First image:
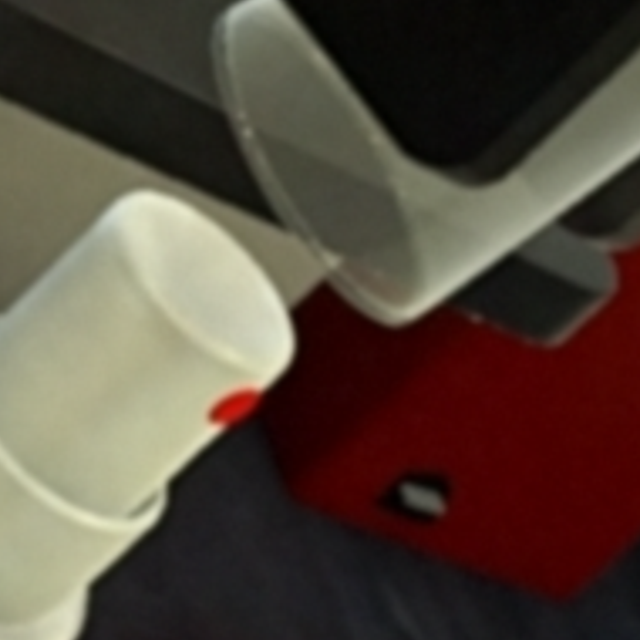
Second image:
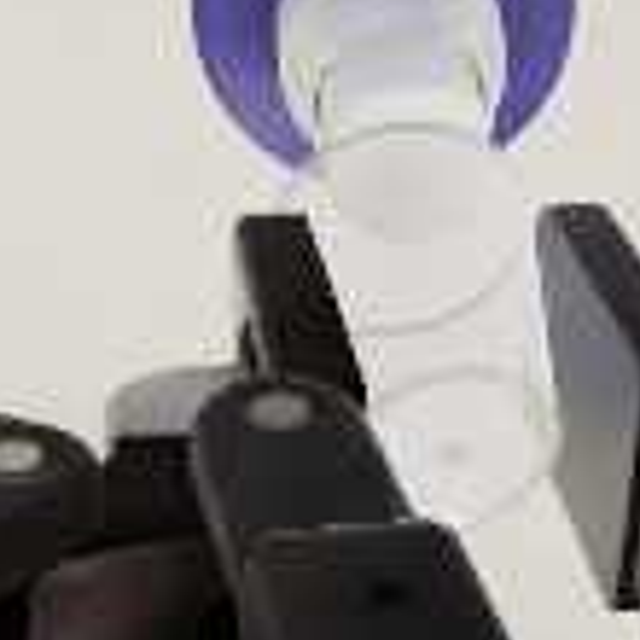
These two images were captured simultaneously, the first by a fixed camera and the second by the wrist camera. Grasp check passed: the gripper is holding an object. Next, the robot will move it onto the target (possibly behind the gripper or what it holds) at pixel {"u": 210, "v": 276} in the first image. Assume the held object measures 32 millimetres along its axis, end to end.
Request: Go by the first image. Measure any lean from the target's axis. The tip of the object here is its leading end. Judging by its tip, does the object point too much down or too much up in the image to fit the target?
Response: up
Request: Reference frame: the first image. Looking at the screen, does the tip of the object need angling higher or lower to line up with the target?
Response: Lower
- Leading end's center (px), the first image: (320, 164)
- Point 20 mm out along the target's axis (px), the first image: (394, 96)
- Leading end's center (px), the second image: (399, 230)
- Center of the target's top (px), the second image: (409, 171)
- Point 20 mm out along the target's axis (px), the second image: (421, 256)
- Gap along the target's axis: 13.1 mm
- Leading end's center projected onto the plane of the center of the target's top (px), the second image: (392, 177)
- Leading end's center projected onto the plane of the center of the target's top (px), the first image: (200, 280)
